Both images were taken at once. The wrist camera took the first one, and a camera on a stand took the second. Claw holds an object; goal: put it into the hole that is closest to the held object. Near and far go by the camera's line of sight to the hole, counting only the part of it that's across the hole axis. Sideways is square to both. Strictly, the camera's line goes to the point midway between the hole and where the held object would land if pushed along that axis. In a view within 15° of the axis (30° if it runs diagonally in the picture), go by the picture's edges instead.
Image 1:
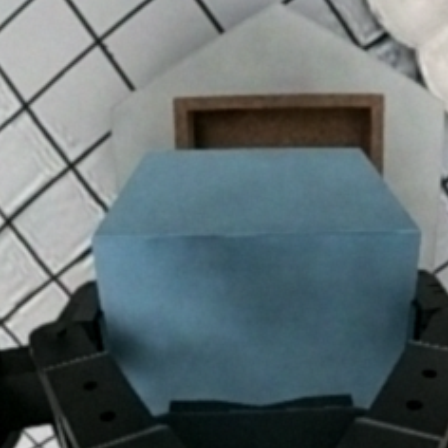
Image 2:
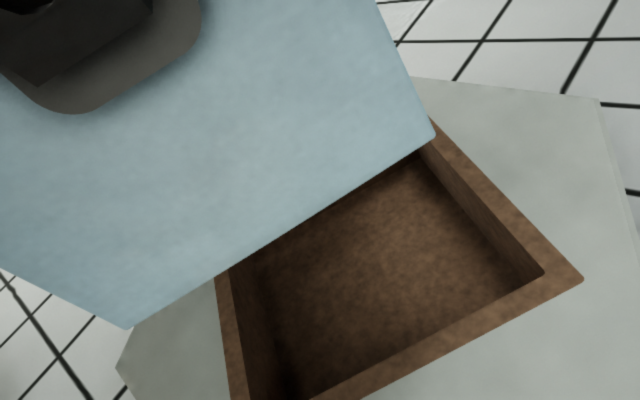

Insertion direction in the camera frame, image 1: [-0.01, -0.33, 0.94]
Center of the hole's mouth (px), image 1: (280, 196)
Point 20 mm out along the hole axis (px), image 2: (313, 195)
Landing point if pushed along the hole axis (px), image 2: (309, 226)
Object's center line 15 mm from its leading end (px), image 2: (206, 97)
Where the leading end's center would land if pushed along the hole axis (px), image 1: (254, 215)
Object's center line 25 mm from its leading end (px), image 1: (256, 279)
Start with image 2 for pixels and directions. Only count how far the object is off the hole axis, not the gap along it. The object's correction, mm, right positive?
5.8 mm
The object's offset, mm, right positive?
-5.8 mm
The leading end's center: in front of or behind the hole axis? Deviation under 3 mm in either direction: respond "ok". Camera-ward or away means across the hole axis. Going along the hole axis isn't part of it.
Behind
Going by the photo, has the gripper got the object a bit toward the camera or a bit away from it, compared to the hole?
A bit away from the camera, 12.1 mm.
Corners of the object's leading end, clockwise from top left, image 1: (145, 150), (361, 147), (349, 328), (163, 332)
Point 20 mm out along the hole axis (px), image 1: (283, 210)
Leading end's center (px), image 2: (246, 141)
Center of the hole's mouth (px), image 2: (343, 239)
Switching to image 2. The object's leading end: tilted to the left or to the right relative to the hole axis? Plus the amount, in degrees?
4° right
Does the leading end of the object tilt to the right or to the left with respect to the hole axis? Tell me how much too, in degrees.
4° right
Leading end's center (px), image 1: (254, 246)
